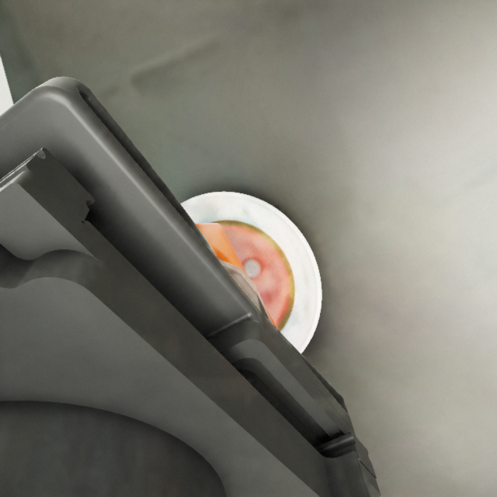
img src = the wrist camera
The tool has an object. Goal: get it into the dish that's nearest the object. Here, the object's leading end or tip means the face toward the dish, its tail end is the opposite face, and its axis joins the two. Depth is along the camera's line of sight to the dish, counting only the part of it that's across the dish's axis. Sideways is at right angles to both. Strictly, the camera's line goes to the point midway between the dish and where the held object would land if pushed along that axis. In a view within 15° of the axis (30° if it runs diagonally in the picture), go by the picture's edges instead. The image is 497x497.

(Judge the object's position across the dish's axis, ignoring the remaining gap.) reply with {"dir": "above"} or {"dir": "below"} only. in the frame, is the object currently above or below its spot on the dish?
{"dir": "below"}
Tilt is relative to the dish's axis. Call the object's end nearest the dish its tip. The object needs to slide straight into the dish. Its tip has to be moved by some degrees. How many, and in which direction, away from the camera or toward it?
5.7 degrees, toward the camera.
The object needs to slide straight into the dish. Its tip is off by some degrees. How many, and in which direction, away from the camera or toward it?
5.7 degrees, away from the camera.
